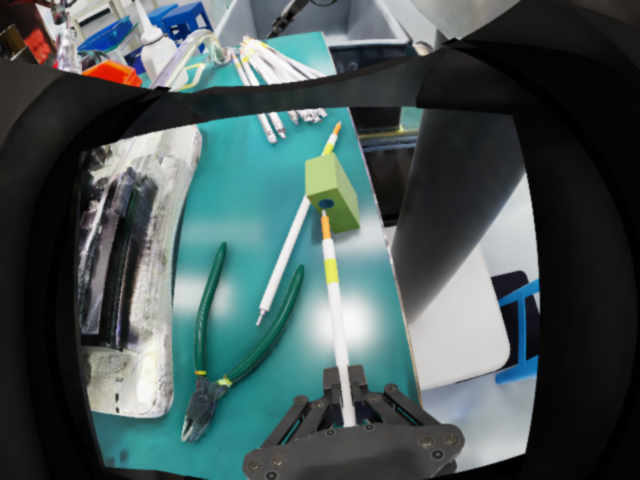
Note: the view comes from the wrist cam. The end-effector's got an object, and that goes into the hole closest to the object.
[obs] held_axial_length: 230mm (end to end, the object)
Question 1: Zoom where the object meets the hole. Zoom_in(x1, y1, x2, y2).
zoom_in(270, 170, 370, 270)
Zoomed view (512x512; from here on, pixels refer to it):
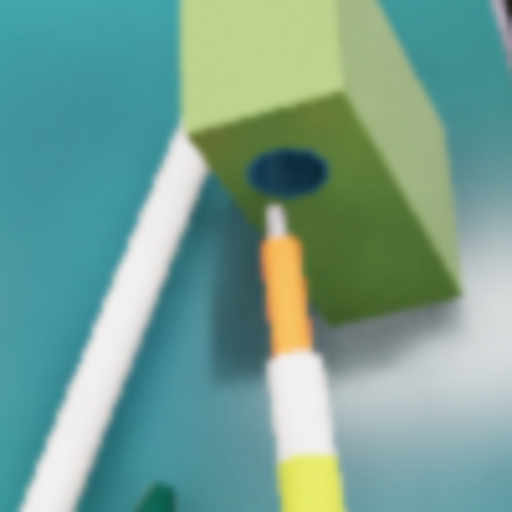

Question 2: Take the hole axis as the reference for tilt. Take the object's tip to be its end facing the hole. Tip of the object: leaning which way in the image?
Left

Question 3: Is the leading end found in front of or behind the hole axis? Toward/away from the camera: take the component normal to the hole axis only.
Behind

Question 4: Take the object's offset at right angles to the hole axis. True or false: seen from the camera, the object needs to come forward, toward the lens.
True

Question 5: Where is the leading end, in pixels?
(275, 209)

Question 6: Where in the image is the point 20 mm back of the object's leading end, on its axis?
(290, 330)

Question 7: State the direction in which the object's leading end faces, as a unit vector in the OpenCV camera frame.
[-0.10, -0.87, 0.48]

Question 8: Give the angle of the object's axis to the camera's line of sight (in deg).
55.9

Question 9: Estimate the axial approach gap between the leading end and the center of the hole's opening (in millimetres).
2.5

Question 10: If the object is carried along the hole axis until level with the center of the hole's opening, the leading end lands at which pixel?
(274, 195)
